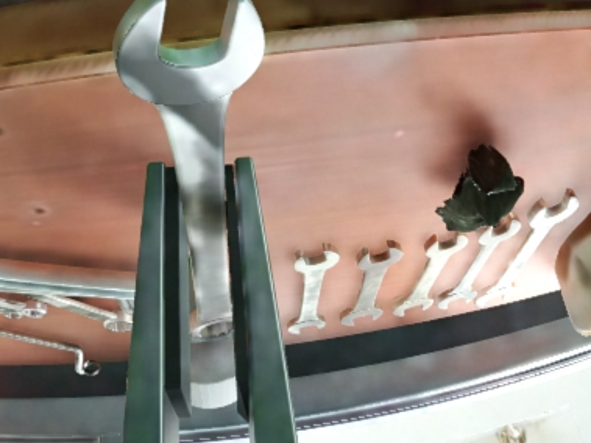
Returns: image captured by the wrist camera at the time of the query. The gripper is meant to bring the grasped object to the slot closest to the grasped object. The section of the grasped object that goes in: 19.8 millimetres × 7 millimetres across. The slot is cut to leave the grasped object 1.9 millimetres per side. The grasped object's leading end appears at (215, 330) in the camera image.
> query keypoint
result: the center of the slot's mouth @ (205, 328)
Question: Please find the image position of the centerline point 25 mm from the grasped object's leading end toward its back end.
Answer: (213, 305)
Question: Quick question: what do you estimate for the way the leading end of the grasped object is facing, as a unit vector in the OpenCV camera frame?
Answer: [0.06, 0.63, 0.77]
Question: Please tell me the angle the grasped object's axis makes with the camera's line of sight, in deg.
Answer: 19.9°
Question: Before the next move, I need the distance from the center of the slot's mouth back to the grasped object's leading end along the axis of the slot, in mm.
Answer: 5 mm
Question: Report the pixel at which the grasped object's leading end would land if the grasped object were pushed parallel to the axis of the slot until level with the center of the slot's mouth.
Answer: (215, 333)
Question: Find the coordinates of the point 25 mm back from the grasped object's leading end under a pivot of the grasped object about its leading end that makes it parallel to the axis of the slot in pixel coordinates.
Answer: (214, 305)
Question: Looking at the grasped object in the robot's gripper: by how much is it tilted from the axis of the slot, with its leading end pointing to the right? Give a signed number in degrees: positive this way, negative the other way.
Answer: 0.5
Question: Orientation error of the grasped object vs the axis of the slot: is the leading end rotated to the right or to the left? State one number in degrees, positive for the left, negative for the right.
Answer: -0.5
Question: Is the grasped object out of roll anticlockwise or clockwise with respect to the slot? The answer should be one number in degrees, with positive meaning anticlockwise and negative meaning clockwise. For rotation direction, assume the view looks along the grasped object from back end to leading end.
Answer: 7.7
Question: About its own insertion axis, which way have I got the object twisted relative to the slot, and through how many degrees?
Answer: Counterclockwise, through 7.7 degrees.
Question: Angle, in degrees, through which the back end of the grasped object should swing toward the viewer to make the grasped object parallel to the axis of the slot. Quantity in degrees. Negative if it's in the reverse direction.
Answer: 0.6
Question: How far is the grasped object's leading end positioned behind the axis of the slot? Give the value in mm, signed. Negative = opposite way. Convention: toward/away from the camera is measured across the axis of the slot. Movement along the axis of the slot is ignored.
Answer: -3
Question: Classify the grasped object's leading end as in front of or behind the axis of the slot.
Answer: in front
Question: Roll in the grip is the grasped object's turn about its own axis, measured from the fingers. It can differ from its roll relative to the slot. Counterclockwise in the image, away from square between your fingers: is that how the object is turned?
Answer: Yes
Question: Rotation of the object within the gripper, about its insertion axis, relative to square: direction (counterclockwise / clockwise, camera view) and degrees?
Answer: counterclockwise, 11.2°
